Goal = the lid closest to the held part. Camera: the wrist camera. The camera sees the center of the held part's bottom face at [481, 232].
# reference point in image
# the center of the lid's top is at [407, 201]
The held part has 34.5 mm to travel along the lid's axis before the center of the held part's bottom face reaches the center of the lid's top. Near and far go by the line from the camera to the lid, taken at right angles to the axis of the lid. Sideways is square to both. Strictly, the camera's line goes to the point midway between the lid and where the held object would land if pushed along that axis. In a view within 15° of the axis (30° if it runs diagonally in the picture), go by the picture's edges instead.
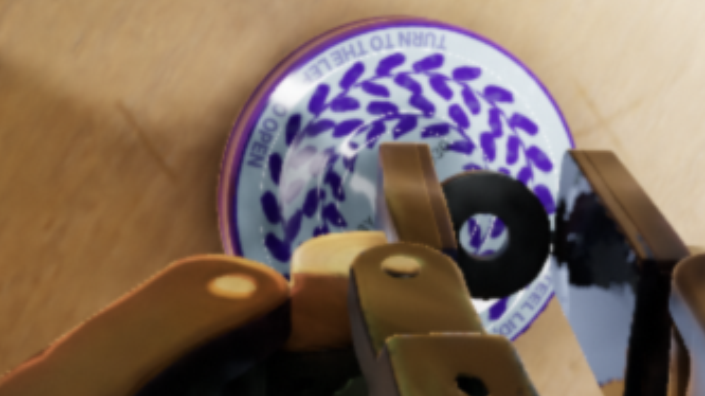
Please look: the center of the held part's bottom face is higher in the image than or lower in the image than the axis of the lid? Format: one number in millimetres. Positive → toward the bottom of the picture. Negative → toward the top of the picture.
-1

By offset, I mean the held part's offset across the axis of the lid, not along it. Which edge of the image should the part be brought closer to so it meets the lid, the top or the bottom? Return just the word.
bottom

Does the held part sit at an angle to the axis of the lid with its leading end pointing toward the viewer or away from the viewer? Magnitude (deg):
Away, 7 deg

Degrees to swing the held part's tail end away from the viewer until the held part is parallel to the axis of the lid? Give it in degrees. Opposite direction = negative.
7

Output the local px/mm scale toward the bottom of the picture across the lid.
5.6

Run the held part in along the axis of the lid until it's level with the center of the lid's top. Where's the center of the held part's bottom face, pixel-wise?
[411, 199]
